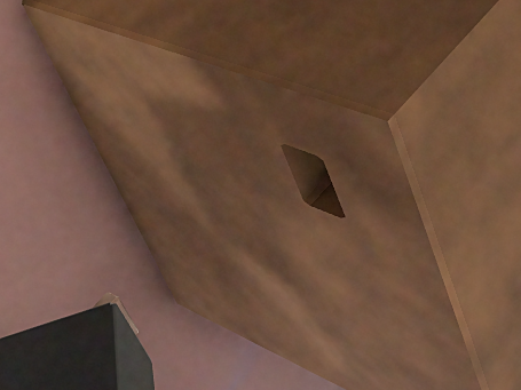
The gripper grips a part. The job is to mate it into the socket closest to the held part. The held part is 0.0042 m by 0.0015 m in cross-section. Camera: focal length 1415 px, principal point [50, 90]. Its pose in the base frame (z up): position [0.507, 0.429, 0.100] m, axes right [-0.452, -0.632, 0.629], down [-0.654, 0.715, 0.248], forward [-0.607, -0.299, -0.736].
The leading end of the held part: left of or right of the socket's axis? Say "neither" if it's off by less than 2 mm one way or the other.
left

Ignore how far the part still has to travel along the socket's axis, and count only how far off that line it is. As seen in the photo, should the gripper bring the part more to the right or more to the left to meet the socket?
It should bring it more to the right.

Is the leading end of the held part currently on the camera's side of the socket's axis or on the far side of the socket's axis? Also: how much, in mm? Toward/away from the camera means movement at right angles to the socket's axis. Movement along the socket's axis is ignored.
0 mm

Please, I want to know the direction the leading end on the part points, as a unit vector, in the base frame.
[-0.11, -0.99, -0.02]

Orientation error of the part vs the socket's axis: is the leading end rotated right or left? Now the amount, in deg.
left, 1°

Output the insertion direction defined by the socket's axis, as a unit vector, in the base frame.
[-0.11, -0.99, 0.00]

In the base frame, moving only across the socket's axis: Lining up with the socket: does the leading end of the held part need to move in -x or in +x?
-x

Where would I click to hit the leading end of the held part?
[123, 311]

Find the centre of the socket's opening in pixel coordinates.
[313, 181]

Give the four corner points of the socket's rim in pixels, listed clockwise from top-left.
[279, 142], [322, 157], [346, 220], [304, 203]

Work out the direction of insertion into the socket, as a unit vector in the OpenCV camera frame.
[0.68, -0.64, 0.36]

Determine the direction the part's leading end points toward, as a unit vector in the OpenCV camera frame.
[0.66, -0.64, 0.38]

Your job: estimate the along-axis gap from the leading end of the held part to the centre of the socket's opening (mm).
19 mm

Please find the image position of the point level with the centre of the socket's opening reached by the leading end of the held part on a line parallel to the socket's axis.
[278, 148]
